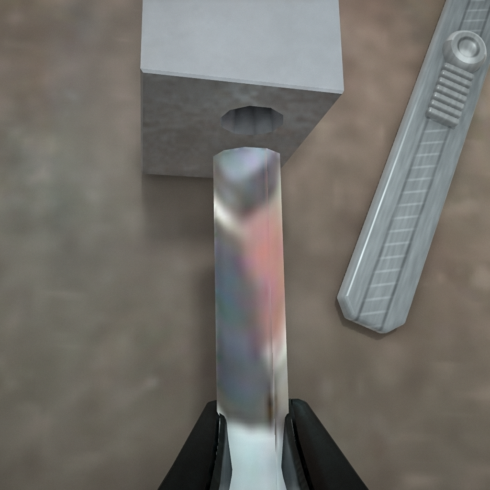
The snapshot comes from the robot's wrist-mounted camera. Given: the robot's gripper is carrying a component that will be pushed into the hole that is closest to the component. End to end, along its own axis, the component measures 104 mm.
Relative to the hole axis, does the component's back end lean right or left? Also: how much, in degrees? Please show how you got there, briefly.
Leading end at [246, 158]
50 mm back along its center line: [253, 404]
If it were straight, that would be at [250, 407]
The difference has a component of 2.4 px right
At about 5.19 px/mm, that's 2.4 / 5.19 = 0.5 mm
Its back end leans asin(0.5 / 50) = 1° that way, so its leading end points left
Answer: Right, 1°
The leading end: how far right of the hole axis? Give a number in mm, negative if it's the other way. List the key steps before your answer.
Leading end at [246, 158], hole at [251, 121]
Gap along the axis ≈ 12.2 mm
Pushed straight in, it lands at [246, 104]
Its miss has a component of 5.3 px left
Scale that way ≈ 4.46 px/mm
Offset = 5.3 / 4.46 = 1.2 mm
Answer: -1.2
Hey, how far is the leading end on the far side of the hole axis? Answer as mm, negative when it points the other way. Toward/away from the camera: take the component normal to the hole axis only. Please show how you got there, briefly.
Leading end at [246, 158], hole at [251, 121]
Gap along the axis ≈ 12.2 mm
Pushed straight in, it lands at [246, 104]
Its miss has a component of 16.9 px towards the camera
Scale that way ≈ 2.13 px/mm
Offset = 16.9 / 2.13 = 7.9 mm
Answer: -7.9
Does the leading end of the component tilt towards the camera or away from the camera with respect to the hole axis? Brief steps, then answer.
Leading end at [246, 158]
50 mm back along its center line: [253, 404]
If it were straight, that would be at [250, 407]
The difference has a component of 2.5 px away from the camera
At about 0.76 px/mm, that's 2.5 / 0.76 = 3.3 mm
Its back end leans asin(3.3 / 50) = 4° that way, so its leading end points towards the camera
Answer: Towards
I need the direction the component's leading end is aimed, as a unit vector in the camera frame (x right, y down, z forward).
[-0.02, -0.99, 0.13]
